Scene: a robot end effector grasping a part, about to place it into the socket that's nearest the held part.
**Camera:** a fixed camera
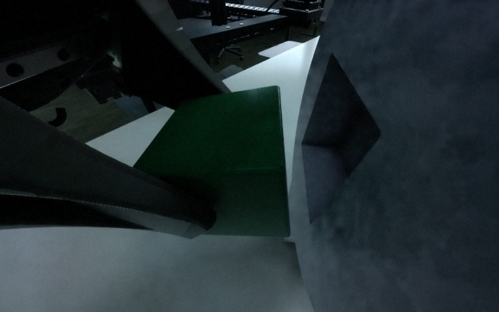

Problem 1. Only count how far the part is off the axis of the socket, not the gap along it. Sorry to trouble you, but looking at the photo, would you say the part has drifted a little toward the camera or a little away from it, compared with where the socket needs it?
away

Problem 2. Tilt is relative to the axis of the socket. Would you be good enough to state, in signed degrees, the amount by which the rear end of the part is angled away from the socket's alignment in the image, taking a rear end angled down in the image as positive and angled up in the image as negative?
+10°

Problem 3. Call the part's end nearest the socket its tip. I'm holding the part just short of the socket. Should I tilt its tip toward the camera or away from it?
Away from the camera.

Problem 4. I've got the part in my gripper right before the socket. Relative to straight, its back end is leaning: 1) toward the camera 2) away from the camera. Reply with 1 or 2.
2

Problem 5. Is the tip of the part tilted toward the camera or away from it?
toward

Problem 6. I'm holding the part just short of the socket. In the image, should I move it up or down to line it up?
up

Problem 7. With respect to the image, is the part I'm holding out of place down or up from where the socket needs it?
down
